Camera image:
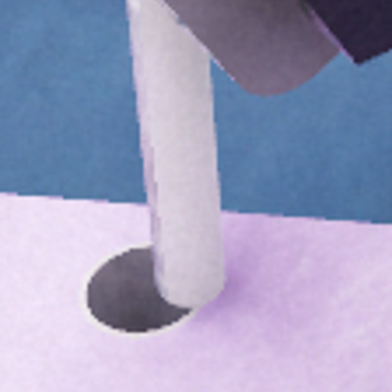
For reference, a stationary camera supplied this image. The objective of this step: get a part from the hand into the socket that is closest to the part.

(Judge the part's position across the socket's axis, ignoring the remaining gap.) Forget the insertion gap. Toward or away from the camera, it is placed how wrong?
Too much toward the camera

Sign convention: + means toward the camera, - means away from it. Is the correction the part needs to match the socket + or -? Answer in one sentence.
The correction is -.

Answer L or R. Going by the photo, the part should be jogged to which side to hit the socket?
L

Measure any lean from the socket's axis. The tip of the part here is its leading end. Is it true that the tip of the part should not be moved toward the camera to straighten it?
No

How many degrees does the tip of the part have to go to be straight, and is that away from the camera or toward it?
2.0°, toward the camera

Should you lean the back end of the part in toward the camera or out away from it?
away

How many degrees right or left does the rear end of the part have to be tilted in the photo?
3.2° left.
